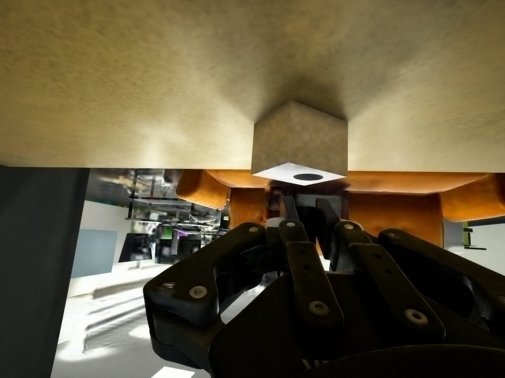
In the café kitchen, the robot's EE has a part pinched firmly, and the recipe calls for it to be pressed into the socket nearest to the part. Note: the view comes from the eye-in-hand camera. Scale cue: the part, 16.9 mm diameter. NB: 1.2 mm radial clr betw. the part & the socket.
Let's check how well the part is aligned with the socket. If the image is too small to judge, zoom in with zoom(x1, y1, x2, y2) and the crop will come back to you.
zoom(260, 160, 360, 260)
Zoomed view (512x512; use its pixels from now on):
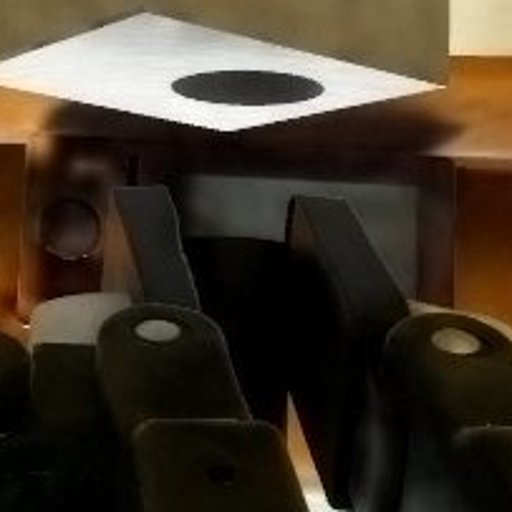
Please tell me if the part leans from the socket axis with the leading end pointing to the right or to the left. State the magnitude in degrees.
Left, 1 degree
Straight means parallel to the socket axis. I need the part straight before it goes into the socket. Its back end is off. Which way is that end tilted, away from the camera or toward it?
Toward the camera.
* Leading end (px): (224, 246)
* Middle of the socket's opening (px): (246, 88)
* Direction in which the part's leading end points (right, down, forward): [0.05, -0.97, 0.23]
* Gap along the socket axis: 20.5 mm
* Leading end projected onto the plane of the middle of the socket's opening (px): (229, 88)
